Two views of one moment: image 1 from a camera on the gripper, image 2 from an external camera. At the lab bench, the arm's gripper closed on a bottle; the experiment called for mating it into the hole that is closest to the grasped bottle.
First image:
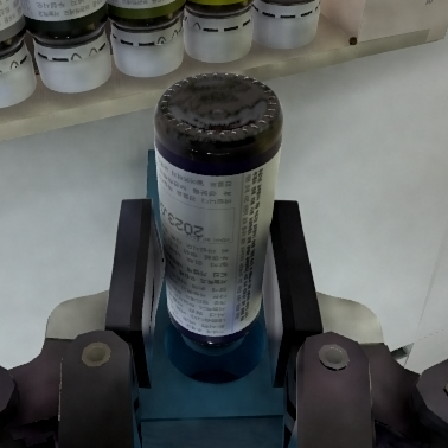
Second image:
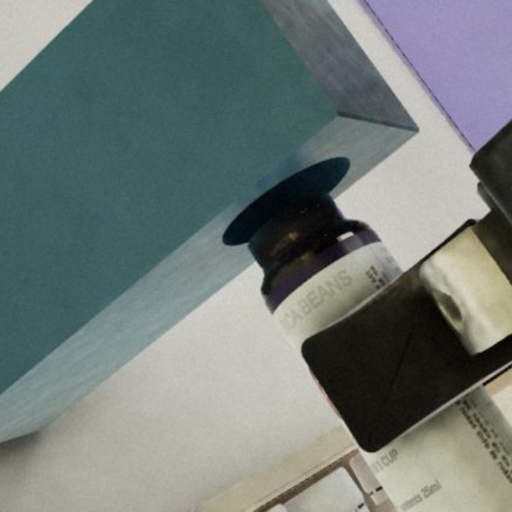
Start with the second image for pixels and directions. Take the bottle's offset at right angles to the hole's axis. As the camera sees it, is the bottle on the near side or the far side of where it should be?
the far side

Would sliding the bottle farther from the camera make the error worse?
Yes

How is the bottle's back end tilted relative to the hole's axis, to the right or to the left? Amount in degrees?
1 deg right

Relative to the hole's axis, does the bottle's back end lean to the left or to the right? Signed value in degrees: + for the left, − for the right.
-1

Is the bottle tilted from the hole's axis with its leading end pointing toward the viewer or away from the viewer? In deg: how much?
1 deg away
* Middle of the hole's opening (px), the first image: x=214, y=339
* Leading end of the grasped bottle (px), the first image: x=213, y=327
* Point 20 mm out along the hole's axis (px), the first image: x=215, y=293
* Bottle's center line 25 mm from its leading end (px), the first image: x=214, y=267
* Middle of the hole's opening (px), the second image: x=287, y=202
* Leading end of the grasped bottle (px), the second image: x=289, y=221
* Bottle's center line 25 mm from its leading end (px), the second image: x=364, y=333
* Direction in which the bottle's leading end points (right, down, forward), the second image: [-0.54, -0.79, 0.29]
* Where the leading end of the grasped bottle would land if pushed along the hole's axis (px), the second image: x=280, y=208
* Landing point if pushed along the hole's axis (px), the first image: x=213, y=333

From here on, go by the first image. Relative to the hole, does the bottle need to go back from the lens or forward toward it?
Forward toward the lens, 2 mm.

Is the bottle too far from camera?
Yes
